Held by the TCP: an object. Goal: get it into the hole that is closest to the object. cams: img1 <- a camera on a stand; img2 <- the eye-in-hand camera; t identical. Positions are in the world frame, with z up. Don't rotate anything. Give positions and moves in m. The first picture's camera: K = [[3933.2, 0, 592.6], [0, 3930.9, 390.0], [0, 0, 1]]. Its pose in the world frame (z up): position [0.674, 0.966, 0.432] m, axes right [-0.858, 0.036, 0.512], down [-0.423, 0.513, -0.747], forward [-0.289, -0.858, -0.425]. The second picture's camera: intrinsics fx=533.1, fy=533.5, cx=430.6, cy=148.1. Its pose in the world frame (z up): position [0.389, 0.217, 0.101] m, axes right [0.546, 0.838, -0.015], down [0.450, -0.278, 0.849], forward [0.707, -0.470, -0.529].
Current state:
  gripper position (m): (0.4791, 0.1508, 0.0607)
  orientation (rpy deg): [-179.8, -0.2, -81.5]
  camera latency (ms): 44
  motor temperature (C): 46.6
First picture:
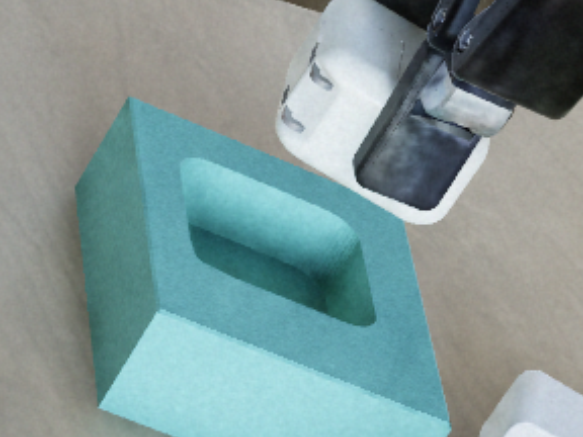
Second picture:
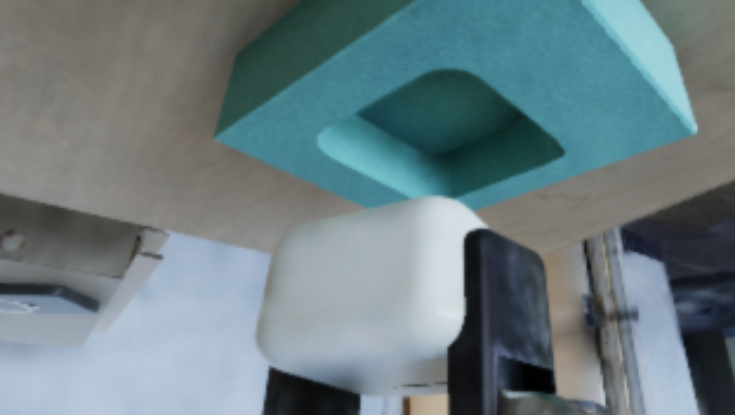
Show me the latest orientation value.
[-179.8, -0.2, -81.5]

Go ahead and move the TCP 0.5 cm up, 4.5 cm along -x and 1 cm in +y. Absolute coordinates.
(0.4341, 0.1608, 0.0657)

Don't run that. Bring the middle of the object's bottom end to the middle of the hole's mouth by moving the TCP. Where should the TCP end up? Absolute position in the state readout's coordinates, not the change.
(0.4849, 0.1552, 0.0340)
